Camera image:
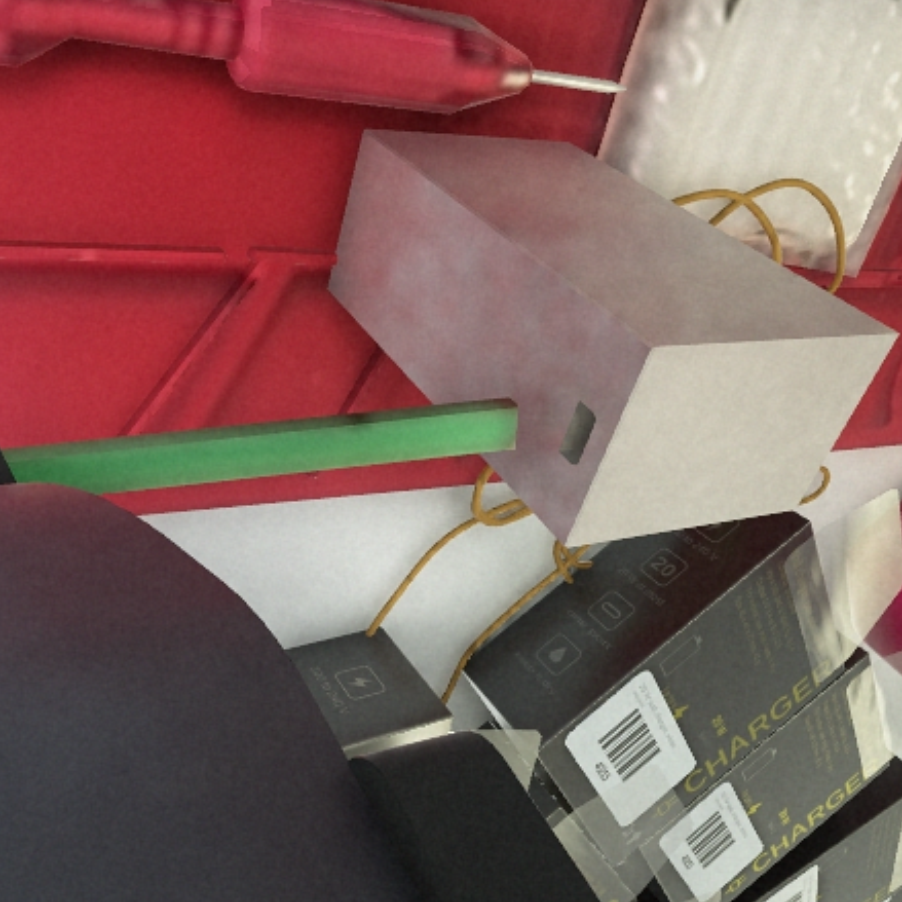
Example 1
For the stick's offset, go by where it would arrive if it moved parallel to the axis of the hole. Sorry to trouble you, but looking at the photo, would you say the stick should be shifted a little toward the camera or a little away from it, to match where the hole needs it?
toward

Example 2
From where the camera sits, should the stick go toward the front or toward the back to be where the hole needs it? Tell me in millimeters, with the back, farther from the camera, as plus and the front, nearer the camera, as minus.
-5.4 mm

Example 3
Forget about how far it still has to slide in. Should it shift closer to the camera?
Yes

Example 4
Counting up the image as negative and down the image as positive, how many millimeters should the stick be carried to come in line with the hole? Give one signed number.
+1.9 mm

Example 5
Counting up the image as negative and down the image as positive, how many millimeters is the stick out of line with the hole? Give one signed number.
-1.9 mm
